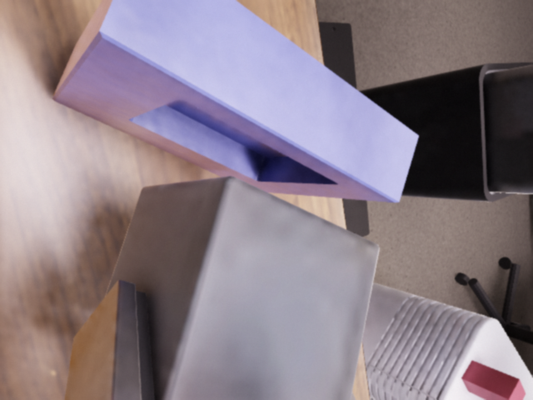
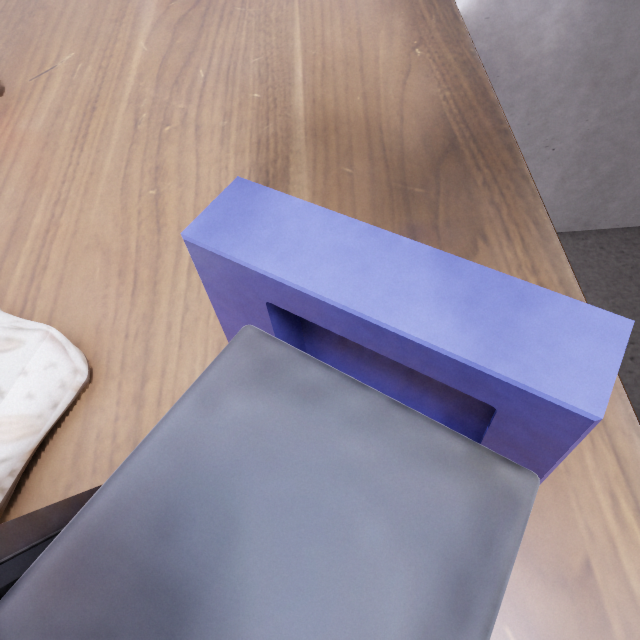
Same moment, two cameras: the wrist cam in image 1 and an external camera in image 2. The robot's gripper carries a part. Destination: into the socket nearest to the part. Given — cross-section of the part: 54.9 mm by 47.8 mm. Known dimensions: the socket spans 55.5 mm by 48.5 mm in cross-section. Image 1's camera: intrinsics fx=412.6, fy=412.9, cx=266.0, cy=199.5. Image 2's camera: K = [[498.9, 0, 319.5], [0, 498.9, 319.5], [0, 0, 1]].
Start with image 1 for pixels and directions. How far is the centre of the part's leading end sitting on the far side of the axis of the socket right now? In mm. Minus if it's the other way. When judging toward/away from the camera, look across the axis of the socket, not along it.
-11

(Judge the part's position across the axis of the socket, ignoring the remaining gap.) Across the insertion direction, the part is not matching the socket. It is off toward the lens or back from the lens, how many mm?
Toward the lens, 11 mm.

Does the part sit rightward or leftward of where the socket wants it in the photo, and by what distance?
Rightward, 15 mm

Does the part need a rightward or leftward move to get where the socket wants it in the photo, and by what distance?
Leftward, 15 mm

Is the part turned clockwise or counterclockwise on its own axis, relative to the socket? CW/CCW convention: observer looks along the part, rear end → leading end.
clockwise

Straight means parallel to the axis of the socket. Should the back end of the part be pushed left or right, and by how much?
Left, 4°

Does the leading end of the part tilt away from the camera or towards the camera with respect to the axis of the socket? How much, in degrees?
away, 5°

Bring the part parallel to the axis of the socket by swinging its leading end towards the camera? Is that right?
yes
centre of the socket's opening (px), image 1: (229, 150)
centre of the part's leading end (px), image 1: (259, 214)
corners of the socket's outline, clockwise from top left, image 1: (127, 119), (180, 98), (340, 184), (257, 181)
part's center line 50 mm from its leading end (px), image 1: (211, 394)
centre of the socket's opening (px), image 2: (370, 399)
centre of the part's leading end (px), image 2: (365, 448)
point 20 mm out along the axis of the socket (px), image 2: (329, 467)
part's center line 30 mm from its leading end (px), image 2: (284, 590)
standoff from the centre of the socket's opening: 17 mm
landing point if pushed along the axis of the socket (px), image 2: (403, 382)
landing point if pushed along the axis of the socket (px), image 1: (278, 159)
